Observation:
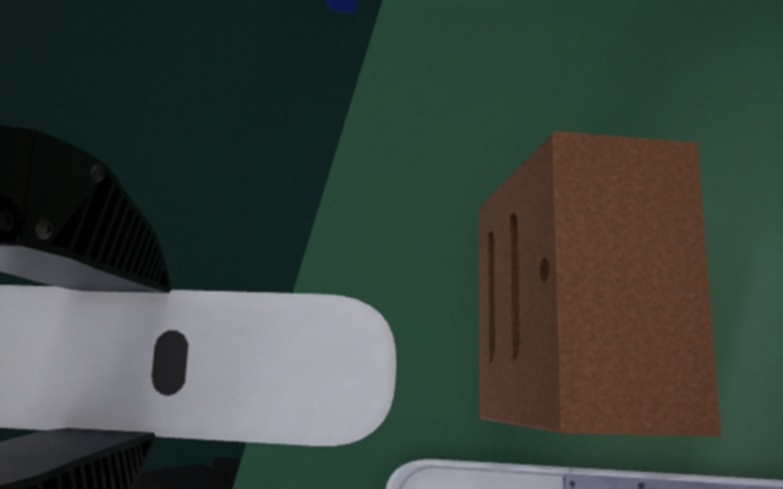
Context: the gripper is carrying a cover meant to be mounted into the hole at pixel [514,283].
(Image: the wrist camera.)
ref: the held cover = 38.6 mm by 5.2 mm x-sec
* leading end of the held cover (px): x=394, y=371
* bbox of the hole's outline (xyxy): [510, 213, 519, 359]
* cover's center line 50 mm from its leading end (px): x=207, y=363
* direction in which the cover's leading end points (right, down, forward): [0.99, 0.02, -0.13]
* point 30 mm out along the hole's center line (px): x=402, y=278
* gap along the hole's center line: 30.9 mm
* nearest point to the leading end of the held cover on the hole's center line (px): x=399, y=278
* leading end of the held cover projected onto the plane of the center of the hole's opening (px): x=511, y=375
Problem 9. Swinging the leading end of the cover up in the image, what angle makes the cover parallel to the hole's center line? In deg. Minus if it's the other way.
0
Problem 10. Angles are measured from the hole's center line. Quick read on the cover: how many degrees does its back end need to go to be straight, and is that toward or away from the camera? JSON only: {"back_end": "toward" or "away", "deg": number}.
{"back_end": "toward", "deg": 15}
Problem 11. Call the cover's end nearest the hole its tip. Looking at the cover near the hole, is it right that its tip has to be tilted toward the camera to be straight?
No
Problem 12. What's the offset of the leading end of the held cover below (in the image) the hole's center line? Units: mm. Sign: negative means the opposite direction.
23.9
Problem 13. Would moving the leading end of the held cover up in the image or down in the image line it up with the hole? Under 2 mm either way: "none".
up
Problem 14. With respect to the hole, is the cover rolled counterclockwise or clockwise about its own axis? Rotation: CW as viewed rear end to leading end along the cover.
clockwise
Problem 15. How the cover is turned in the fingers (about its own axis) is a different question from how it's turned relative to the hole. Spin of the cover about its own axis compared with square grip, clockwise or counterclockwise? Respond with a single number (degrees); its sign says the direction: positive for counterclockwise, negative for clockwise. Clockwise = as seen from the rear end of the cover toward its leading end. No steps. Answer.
0
